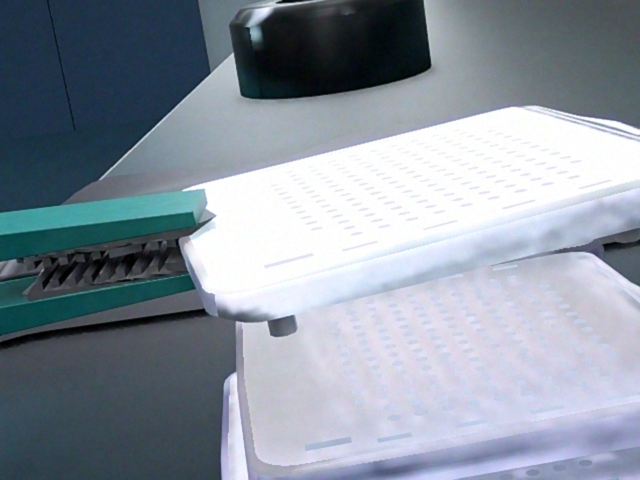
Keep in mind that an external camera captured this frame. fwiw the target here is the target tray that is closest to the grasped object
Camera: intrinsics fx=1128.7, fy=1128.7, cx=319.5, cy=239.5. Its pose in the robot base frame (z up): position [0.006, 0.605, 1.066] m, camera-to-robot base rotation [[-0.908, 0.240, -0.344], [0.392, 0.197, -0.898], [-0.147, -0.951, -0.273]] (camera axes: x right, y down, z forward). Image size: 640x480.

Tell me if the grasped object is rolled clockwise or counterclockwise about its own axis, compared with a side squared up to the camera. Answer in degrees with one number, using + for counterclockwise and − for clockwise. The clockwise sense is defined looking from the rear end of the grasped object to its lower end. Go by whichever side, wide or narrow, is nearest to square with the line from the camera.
+13

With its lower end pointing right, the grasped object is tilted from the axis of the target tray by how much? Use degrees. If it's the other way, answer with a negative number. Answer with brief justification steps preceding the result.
Lower end at (411, 244)
10 mm back along its center line: (404, 208)
If it were straight, that would be at (406, 207)
The difference has a component of 2.3 px left
At about 3.88 px/mm, that's 2.3 / 3.88 = 0.6 mm
Its rear end leans asin(0.6 / 10) = 3° that way, so its lower end points right
Answer: +3

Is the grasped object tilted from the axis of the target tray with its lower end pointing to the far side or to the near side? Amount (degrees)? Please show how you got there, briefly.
If it were straight, the grasped object would be seen about 73° from end-on
It's seen about 74° from end-on
Its rear end leans 74 - 73 = 1° to the far side, so its lower end points to the near side
Answer: near side, 1 degree

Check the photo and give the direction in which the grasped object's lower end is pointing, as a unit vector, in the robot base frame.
[-0.05, 0.03, -1.00]

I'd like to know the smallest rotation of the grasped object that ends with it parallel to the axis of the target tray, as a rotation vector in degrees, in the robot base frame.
[-2, -3, 0]

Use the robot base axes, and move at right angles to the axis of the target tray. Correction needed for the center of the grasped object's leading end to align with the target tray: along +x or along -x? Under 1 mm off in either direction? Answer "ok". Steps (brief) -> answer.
Move right ≈ 8.8 mm, along [-0.89, 0.45, 0.00]
Move to the far side ≈ 4.6 mm, along [-0.45, -0.89, 0.00]
x: 8.8 × -0.89 + 4.6 × -0.45 = -9.9 mm
Answer: -x

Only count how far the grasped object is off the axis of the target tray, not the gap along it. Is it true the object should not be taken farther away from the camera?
No

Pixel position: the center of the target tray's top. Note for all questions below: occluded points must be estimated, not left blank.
(456, 340)

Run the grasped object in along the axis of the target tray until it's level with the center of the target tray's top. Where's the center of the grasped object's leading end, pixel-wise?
(425, 350)

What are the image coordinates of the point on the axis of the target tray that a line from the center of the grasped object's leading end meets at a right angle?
(443, 235)
